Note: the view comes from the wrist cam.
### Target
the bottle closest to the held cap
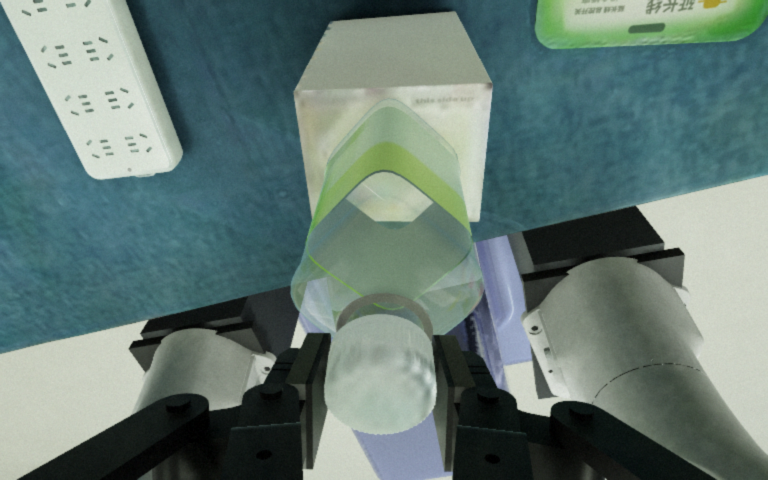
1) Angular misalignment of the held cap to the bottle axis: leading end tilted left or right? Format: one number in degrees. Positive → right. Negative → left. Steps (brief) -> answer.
Leading end at (381, 354)
10 mm back along its center line: (380, 378)
If it were straight, that would be at (379, 379)
The difference has a component of 0.6 px right
At about 3.43 px/mm, that's 0.6 / 3.43 = 0.2 mm
Its back end leans asin(0.2 / 10) = 1° that way, so its leading end points left
So: -1
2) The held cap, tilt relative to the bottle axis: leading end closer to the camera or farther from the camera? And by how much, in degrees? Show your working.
If it were straight, the held cap would be seen about 46° from end-on
It's seen about 43° from end-on
Its back end leans 46 - 43 = 3° closer to the camera, so its leading end points farther from the camera
So: 3 deg farther
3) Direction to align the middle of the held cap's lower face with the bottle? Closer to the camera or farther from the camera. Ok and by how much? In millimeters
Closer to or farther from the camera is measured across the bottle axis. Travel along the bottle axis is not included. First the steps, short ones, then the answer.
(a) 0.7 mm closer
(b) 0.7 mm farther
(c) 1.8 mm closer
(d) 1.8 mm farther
Leading end at (381, 354), bottle at (384, 333)
Gap along the axis ≈ 11.3 mm
Pushed straight on, it lands at (382, 329)
Its miss has a component of 4.0 px closer to the camera
Scale that way ≈ 2.25 px/mm
Offset = 4.0 / 2.25 = 1.8 mm
So: d
